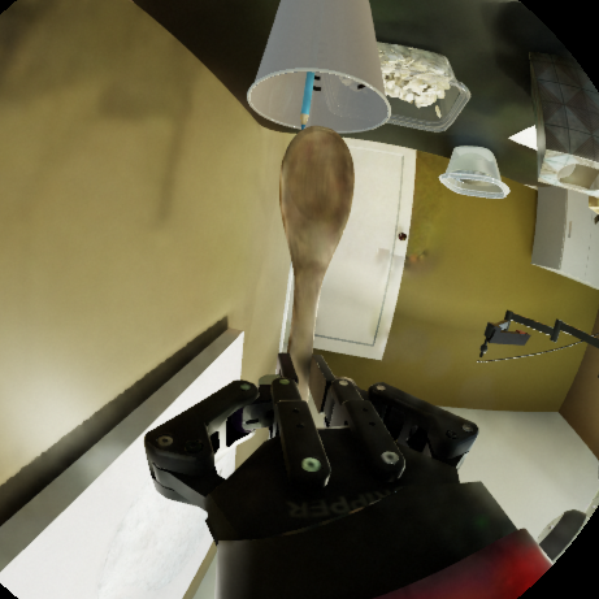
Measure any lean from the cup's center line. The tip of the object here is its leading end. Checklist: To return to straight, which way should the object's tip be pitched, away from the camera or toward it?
The tip should be pitched 7° toward the camera.

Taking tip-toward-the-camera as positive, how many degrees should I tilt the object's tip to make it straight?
7 degrees

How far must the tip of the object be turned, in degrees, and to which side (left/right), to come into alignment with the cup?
2 degrees, right

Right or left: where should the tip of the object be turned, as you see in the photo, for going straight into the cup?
right

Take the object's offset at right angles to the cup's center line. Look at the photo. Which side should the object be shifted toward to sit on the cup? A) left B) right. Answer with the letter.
A

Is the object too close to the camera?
Yes.

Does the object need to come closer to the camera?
No.
